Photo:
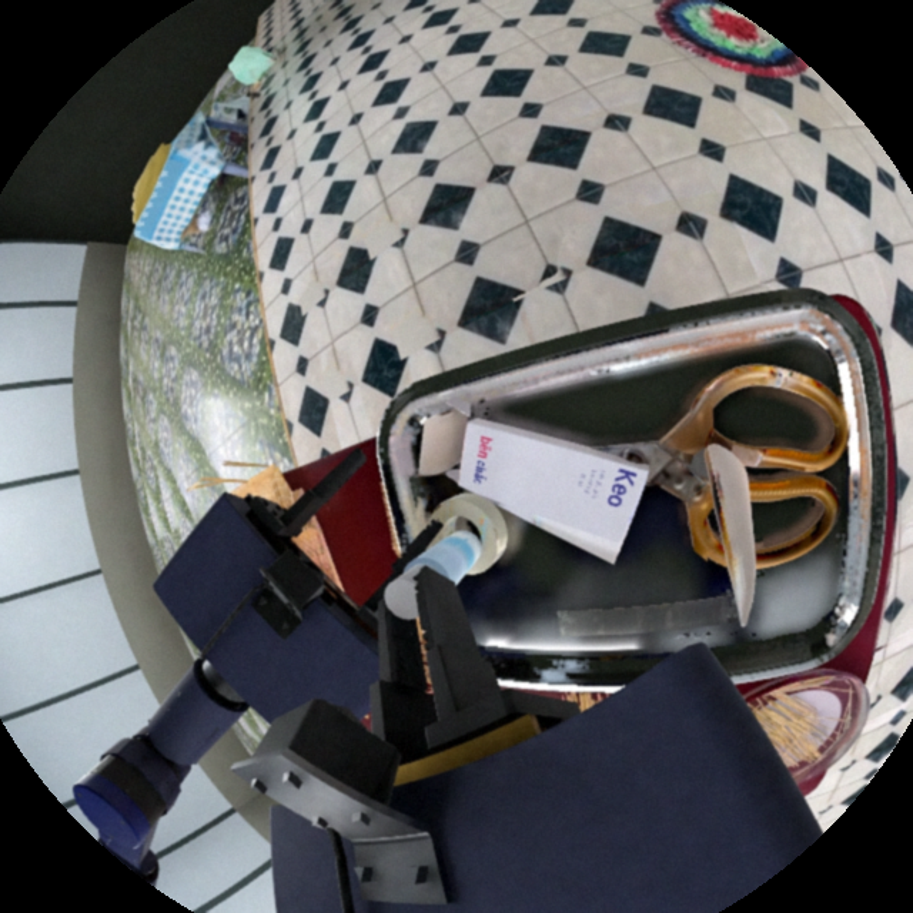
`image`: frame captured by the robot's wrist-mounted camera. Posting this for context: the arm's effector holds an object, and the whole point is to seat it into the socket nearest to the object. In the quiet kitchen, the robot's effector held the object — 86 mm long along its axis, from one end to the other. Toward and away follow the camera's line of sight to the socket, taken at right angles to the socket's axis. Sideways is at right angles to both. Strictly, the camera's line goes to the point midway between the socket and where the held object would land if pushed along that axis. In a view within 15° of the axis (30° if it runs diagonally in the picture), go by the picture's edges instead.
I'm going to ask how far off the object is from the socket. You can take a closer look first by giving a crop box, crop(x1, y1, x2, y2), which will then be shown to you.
crop(380, 450, 530, 600)
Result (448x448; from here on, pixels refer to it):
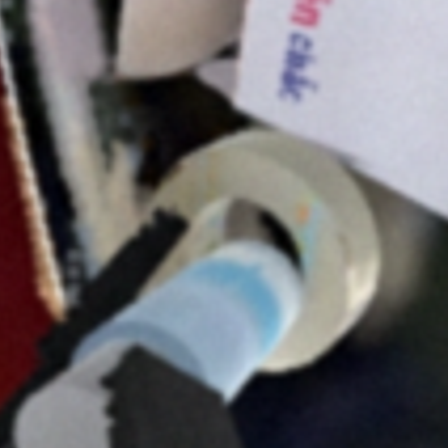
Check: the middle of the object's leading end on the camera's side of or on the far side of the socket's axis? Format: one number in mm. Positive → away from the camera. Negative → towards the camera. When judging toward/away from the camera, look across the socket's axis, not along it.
-0.9
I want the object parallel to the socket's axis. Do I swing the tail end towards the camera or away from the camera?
Away
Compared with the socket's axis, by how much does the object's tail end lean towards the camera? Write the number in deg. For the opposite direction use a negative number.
15
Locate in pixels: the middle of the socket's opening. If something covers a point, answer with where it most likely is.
(243,262)
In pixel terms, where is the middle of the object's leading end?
(249,291)
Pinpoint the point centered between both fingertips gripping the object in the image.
(107,427)
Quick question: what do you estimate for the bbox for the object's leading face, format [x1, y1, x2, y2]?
[198, 240, 301, 340]
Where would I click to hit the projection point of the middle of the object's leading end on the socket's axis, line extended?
(230,271)
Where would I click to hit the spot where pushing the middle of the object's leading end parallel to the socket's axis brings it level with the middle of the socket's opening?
(261,281)
